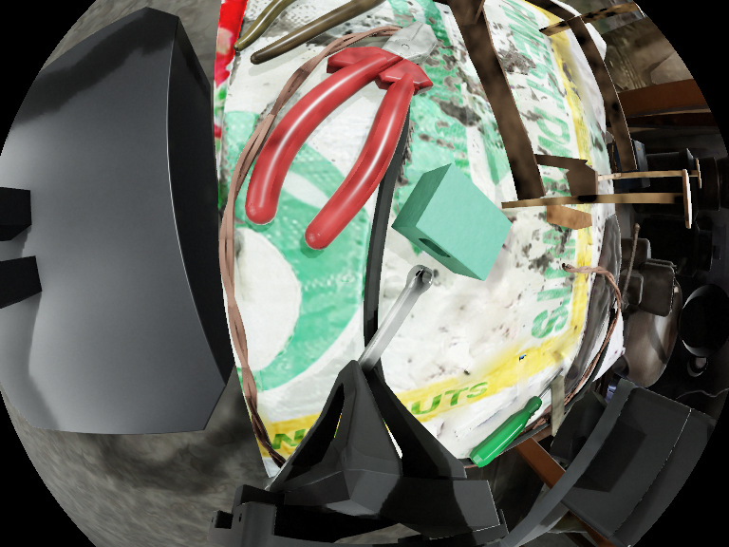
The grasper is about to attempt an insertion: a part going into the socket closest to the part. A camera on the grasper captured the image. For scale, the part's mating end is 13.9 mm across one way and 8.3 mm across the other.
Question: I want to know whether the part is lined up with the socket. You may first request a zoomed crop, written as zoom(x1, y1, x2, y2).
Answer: zoom(320, 200, 490, 370)
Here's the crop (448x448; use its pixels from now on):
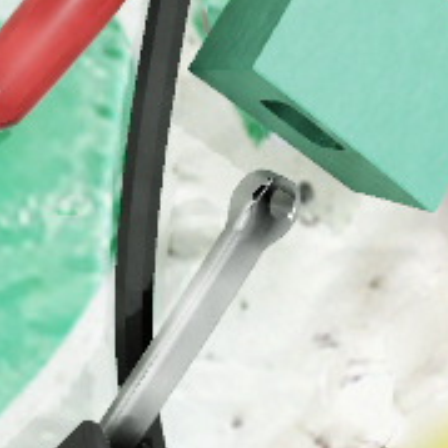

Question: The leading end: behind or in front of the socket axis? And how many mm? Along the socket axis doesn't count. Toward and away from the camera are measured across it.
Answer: Can't tell exactly from this view: somewhere between 12 mm in front and 2 mm in front. I'd look again from closer, or from another side.

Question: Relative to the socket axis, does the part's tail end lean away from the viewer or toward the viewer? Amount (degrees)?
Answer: away, 2°

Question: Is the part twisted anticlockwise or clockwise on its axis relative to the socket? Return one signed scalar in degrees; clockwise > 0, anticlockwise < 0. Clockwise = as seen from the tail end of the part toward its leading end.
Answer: +13

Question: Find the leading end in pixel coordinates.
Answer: (283, 176)

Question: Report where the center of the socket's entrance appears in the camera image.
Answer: (302, 125)

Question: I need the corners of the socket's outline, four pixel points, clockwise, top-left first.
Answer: (254, 99), (286, 101), (350, 151), (315, 145)

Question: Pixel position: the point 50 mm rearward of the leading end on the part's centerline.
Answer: (152, 382)

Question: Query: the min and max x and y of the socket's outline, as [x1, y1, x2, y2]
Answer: [254, 99, 350, 151]

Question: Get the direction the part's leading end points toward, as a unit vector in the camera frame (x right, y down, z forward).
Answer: [0.53, -0.85, -0.02]

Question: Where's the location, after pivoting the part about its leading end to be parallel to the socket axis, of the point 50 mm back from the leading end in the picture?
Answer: (155, 386)

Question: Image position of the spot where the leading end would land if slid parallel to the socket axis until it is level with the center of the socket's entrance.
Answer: (313, 122)
